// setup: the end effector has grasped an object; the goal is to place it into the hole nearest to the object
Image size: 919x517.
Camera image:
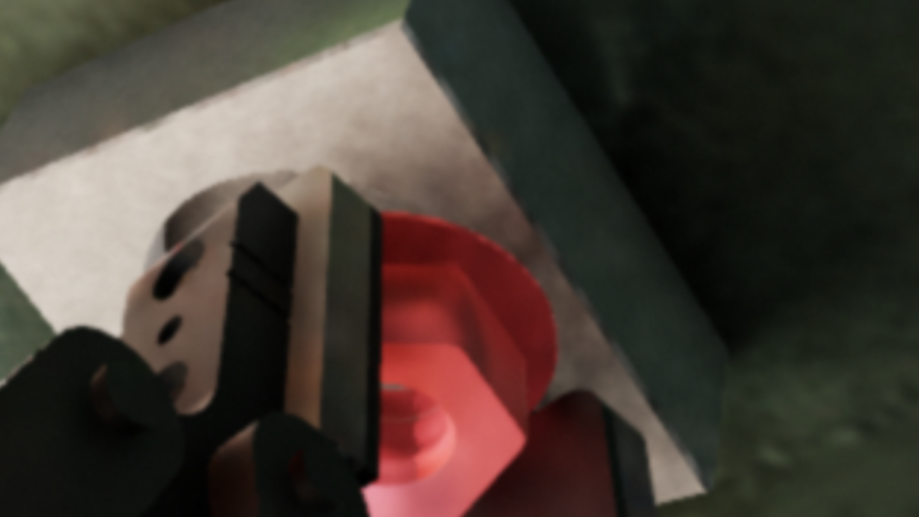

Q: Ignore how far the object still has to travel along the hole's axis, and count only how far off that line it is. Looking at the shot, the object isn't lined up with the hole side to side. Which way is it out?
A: Right
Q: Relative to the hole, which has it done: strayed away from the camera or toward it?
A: toward
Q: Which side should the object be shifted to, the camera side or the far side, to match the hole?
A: The far side, 9 mm.
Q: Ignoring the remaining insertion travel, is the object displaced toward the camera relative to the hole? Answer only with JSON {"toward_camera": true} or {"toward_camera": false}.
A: {"toward_camera": true}
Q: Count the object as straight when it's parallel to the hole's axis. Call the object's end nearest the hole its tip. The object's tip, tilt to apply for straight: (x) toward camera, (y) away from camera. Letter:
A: x
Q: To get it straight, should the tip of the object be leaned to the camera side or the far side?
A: Lean it 2° to the camera side.
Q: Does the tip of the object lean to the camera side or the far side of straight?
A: It leans to the far side, by 2°.
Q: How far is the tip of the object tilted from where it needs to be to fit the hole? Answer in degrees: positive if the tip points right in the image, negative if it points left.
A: -10°
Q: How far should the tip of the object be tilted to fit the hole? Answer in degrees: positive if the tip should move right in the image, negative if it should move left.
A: +10°
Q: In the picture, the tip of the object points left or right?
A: left
